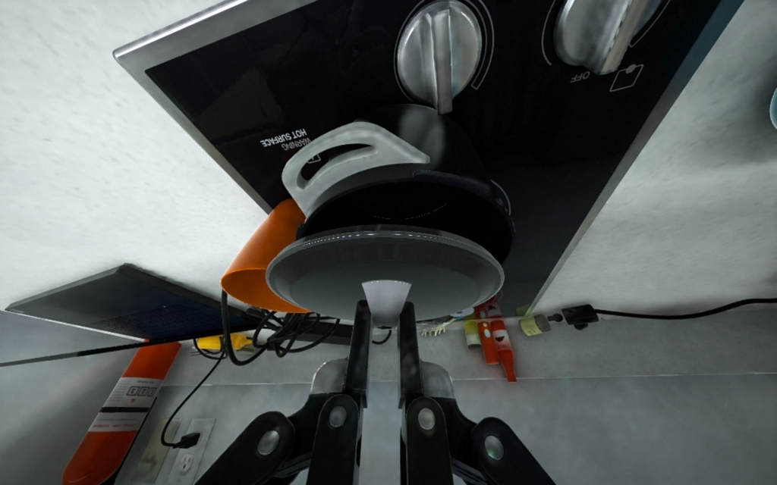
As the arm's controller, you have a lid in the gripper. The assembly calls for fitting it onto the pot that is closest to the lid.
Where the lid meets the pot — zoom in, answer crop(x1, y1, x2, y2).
crop(110, 0, 580, 470)
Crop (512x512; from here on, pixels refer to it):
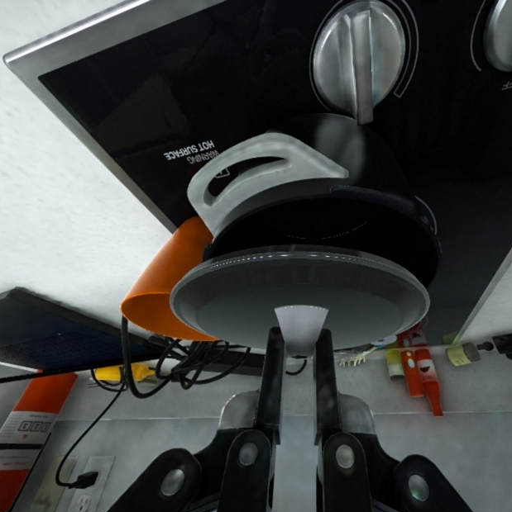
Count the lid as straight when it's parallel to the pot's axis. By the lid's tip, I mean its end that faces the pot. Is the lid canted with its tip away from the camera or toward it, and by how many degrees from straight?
Tip toward the camera, 5°
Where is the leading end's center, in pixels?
(300, 311)
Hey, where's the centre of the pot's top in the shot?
(321, 284)
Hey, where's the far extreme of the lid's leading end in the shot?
(303, 341)
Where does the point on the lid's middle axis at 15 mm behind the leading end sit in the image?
(300, 343)
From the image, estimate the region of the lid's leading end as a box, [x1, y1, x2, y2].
[177, 245, 422, 341]
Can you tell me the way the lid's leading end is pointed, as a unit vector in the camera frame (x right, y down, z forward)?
[0.00, -0.85, 0.53]
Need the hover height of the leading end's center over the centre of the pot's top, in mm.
15.0
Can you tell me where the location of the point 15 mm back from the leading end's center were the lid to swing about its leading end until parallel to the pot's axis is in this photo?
(299, 342)
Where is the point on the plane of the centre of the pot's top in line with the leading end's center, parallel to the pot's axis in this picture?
(300, 285)
